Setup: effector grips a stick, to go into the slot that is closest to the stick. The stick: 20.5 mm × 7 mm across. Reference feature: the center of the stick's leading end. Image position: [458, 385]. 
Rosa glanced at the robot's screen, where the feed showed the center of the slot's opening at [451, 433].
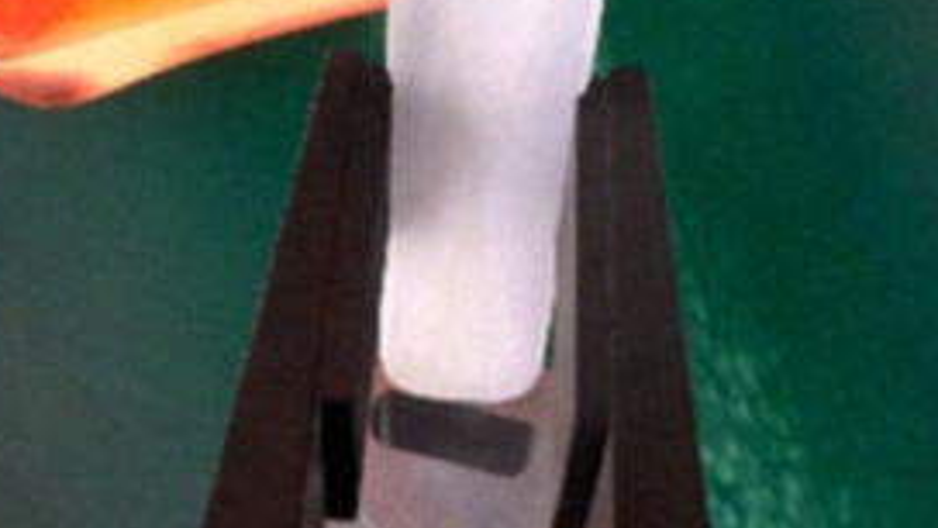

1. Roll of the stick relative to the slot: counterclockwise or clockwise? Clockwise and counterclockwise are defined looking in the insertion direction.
Counterclockwise

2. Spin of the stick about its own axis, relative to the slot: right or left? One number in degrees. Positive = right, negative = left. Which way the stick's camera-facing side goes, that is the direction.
11

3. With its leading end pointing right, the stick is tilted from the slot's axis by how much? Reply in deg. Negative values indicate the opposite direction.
-1

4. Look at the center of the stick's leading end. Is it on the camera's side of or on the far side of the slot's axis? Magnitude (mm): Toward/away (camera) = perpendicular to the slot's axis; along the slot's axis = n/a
2.6 mm to the far side

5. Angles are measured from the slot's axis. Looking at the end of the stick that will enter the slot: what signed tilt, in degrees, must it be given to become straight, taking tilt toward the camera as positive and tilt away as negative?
-7°

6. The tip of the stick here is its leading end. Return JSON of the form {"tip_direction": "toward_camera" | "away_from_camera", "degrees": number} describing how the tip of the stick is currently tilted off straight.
{"tip_direction": "toward_camera", "degrees": 7}
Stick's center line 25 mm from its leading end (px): [469, 260]
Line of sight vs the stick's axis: 35 degrees
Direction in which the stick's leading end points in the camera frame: [0.01, 0.69, 0.73]
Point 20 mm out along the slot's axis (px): [455, 359]
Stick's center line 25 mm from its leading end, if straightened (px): [464, 282]
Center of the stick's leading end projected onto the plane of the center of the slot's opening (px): [456, 415]
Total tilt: 7 degrees
